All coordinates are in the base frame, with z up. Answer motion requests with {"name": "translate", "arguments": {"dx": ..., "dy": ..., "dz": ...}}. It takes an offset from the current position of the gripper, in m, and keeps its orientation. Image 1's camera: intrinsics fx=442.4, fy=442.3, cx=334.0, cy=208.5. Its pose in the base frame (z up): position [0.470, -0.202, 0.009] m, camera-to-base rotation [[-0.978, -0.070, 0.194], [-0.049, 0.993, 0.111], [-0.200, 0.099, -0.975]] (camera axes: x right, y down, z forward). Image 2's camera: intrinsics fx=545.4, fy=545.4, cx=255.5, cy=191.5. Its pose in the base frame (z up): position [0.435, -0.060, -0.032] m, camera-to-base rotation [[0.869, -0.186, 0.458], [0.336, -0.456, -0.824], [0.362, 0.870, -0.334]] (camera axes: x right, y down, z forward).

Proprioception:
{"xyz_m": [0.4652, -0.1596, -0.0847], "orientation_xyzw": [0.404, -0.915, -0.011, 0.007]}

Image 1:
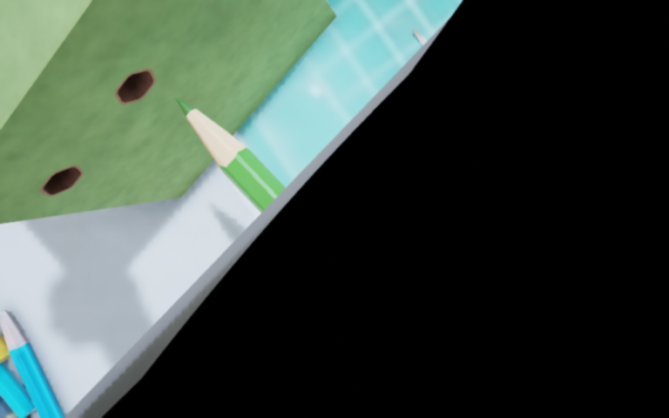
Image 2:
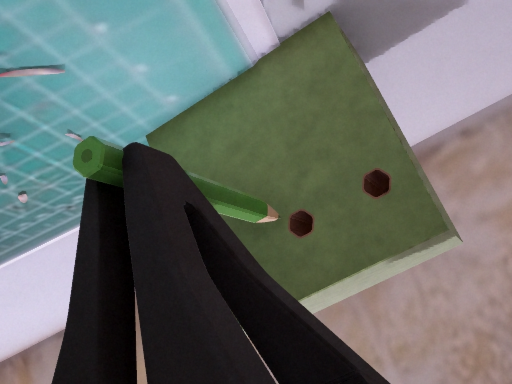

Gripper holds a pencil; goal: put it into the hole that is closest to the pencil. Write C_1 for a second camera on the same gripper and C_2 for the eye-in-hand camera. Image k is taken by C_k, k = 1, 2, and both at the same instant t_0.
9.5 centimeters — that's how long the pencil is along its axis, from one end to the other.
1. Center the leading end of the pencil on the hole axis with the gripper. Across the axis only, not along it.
{"name": "translate", "arguments": {"dx": 0.0026, "dy": 0.0029, "dz": 0.0032}}
